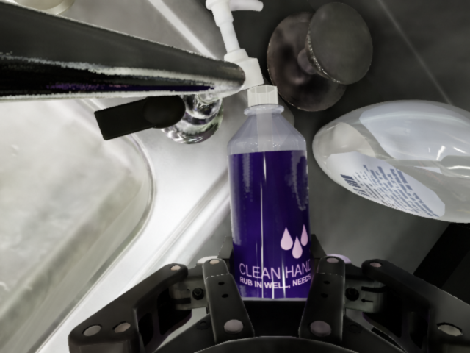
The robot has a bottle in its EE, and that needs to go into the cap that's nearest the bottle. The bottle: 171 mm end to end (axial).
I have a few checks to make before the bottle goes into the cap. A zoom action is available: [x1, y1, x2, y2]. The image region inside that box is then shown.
[180, 50, 330, 200]
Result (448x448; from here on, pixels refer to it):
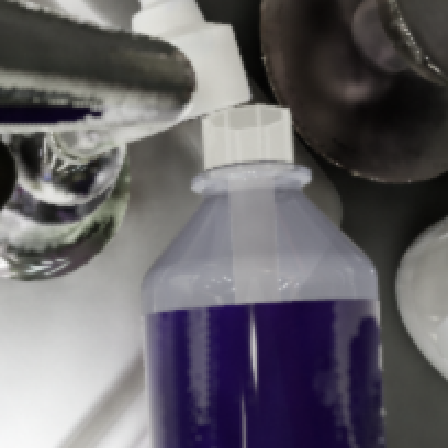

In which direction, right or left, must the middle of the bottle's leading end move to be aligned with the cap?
Left

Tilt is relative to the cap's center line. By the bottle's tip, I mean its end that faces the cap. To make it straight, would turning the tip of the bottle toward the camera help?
Yes

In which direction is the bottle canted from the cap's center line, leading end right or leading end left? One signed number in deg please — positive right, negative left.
+12.2

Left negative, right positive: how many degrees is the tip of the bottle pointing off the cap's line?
12.2°

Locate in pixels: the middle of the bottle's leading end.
(247, 118)

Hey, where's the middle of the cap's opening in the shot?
(193, 118)

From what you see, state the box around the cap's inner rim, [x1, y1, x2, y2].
[145, 102, 241, 133]

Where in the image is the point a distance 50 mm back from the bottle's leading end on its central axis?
(260, 366)

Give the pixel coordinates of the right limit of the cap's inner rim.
(242, 102)

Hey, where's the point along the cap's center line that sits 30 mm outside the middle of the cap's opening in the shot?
(234, 262)

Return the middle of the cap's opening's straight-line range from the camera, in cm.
17.3 cm

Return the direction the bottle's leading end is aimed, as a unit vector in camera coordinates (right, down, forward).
[-0.06, -1.00, -0.03]

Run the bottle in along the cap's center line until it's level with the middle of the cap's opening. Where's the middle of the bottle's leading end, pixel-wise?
(243, 102)
